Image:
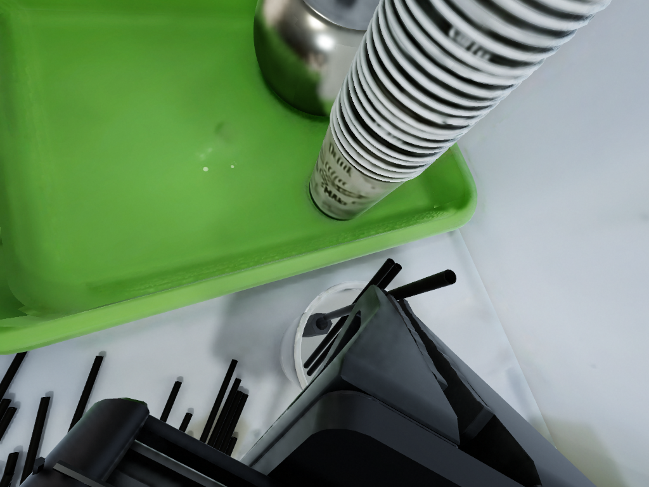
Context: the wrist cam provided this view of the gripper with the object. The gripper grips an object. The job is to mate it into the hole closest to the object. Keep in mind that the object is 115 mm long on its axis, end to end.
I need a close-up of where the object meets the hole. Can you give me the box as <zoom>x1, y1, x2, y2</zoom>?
<zoom>280, 260, 380, 360</zoom>
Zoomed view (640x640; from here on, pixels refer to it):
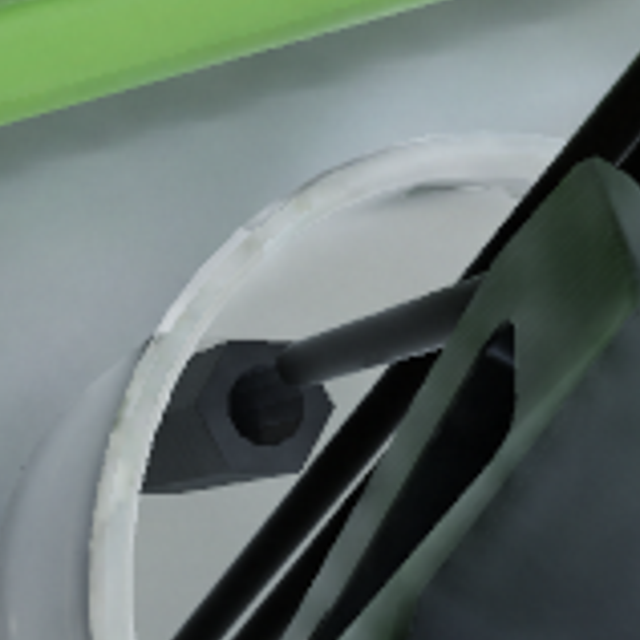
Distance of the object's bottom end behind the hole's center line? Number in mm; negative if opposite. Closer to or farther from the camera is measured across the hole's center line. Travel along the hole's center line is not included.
3.4
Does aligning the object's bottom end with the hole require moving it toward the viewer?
yes
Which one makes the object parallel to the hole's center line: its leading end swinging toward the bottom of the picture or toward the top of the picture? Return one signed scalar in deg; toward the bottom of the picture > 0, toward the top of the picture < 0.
0
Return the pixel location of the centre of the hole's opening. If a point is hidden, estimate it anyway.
(266, 405)
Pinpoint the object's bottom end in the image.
(298, 365)
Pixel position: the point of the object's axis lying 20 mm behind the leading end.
(367, 342)
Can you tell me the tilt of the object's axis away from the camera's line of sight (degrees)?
18
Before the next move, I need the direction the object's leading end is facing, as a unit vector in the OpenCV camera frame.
[-0.29, 0.30, 0.91]
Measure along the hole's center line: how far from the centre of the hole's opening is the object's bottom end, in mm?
2.1 mm
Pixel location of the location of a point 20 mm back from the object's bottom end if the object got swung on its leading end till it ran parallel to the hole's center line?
(368, 341)
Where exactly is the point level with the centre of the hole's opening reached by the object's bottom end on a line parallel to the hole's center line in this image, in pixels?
(291, 367)
